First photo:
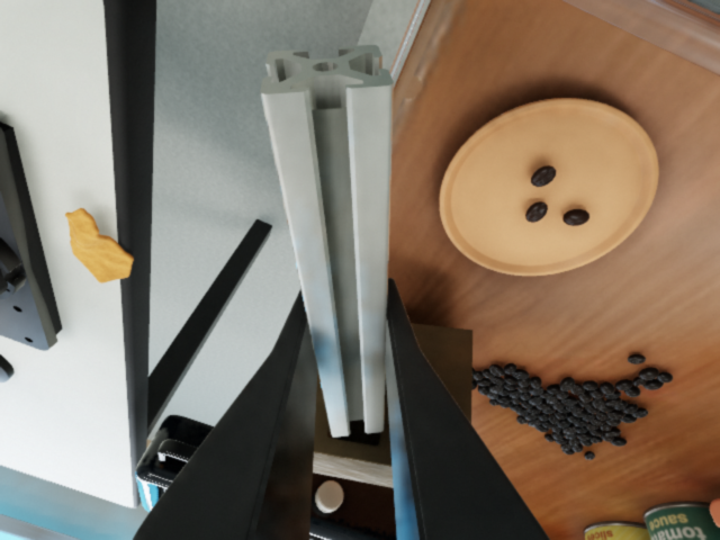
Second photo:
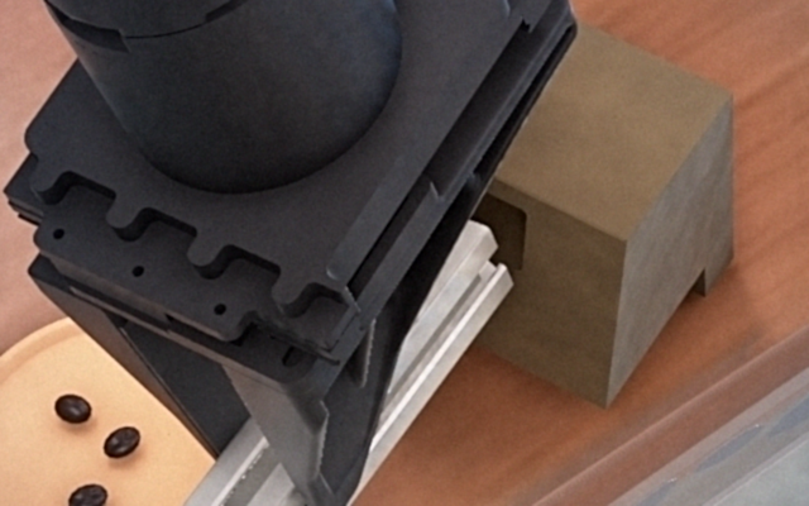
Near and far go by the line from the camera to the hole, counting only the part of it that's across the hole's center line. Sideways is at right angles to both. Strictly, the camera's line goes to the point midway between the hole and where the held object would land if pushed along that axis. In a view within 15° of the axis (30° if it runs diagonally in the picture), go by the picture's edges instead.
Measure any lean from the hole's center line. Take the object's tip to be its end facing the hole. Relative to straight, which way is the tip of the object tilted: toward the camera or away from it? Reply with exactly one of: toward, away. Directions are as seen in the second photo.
toward
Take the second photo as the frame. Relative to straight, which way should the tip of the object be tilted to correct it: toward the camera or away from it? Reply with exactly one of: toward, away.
away
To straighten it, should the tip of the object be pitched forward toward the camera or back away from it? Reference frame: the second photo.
The tip should be pitched back away from the camera.
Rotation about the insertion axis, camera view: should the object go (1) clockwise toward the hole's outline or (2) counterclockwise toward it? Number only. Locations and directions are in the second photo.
1
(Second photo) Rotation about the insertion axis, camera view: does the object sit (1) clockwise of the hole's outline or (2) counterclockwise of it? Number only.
2
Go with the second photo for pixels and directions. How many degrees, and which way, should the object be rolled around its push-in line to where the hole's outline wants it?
17° clockwise.
